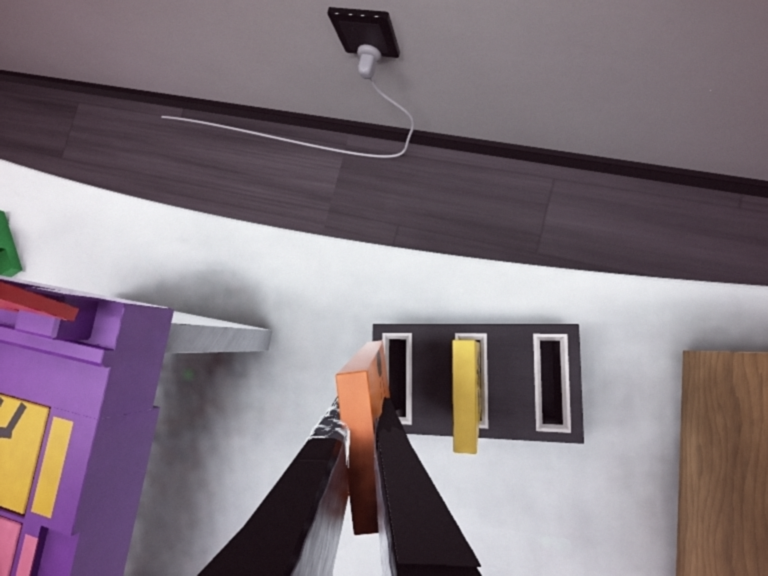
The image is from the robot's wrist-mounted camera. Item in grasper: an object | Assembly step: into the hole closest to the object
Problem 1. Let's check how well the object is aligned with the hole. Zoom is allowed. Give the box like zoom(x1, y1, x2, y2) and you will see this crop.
zoom(170, 246, 500, 576)
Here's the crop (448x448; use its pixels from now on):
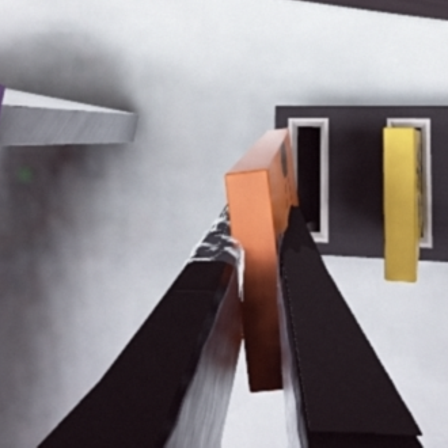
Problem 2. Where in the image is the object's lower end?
(284, 184)
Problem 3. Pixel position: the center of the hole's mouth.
(307, 178)
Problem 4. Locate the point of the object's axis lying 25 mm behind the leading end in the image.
(280, 200)
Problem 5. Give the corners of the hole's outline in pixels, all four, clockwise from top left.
(293, 123), (323, 123), (322, 236), (292, 234)
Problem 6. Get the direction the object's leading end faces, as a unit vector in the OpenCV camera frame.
[0.03, 0.05, 1.00]
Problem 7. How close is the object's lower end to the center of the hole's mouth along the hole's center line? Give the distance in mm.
Can't tell exactly when looking along the axis: roughly 5 to 27 mm. A side view would help.
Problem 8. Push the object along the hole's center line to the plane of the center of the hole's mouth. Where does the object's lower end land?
(300, 179)
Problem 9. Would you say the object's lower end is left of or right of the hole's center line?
Left
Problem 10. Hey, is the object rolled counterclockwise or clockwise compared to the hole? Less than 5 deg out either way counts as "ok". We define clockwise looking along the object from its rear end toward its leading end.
Counterclockwise
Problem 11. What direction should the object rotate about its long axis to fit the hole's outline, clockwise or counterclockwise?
Clockwise
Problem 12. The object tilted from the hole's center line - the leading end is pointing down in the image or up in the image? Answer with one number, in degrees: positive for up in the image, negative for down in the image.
5
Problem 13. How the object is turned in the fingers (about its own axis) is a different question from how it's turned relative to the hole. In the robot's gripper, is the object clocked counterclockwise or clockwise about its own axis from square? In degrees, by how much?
Counterclockwise, 8 deg
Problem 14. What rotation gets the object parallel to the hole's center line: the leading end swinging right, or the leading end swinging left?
Right
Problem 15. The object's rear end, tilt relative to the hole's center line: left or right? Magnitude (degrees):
Right, 11 deg
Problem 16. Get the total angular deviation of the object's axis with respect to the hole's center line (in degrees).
12 deg
